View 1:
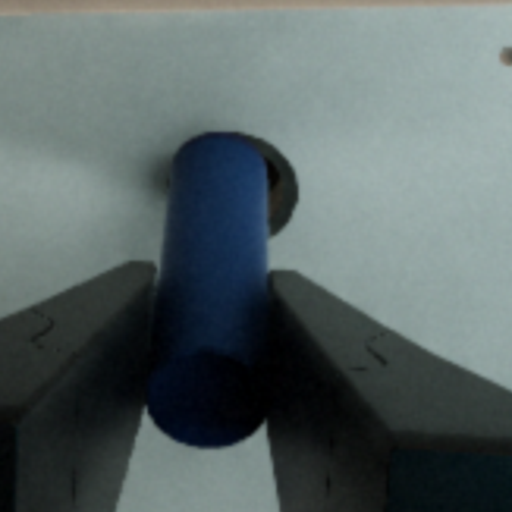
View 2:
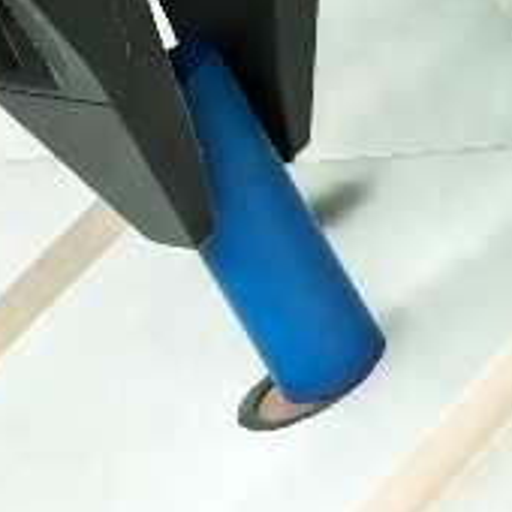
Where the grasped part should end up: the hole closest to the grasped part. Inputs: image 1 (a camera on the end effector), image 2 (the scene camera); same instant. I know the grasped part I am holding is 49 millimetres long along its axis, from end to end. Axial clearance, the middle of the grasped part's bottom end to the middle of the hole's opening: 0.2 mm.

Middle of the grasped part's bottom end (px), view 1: (218, 172)
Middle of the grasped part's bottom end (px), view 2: (336, 370)
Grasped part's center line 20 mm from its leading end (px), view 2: (266, 251)
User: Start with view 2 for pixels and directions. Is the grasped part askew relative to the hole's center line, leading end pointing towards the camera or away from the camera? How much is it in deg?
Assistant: 0°
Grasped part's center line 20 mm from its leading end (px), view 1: (214, 250)
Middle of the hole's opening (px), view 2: (309, 382)
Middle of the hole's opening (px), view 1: (232, 190)
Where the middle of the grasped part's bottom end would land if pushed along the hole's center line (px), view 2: (336, 371)
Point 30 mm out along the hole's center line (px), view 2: (204, 203)
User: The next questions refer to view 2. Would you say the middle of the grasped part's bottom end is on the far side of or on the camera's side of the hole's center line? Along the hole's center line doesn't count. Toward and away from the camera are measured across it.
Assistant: Camera's side
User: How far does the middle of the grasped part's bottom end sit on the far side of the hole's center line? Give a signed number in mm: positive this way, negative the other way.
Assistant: -2
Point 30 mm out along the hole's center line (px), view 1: (227, 316)
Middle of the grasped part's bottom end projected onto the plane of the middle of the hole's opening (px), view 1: (218, 171)
